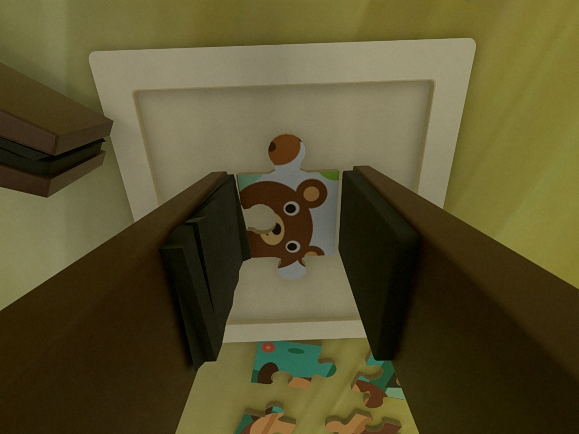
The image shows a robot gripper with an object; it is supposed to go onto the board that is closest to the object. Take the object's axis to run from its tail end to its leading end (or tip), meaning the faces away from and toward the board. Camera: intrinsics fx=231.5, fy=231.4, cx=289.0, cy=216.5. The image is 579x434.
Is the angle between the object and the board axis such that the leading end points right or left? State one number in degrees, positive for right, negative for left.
1
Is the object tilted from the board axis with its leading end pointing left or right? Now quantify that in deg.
Right, 1°
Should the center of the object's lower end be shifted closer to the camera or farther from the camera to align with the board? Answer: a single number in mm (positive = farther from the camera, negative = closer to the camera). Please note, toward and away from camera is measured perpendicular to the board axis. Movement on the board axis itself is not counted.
6
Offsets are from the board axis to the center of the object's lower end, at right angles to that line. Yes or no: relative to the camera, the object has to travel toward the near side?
No
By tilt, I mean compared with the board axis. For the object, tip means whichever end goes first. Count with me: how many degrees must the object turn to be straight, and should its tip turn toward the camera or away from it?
7 degrees, away from the camera.
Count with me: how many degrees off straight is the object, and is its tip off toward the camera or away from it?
7 degrees, toward the camera.
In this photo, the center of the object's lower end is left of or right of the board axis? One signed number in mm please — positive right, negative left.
0
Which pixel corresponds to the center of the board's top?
(288, 223)
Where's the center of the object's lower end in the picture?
(289, 215)
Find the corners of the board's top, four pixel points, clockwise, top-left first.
(135, 91), (431, 80), (394, 314), (189, 322)
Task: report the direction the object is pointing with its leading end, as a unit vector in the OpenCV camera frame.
[0.00, -0.46, 0.89]
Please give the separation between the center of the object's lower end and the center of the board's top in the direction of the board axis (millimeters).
9 mm
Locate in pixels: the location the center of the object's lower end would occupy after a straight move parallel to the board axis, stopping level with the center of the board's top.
(289, 206)
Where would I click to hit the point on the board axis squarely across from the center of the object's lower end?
(289, 233)
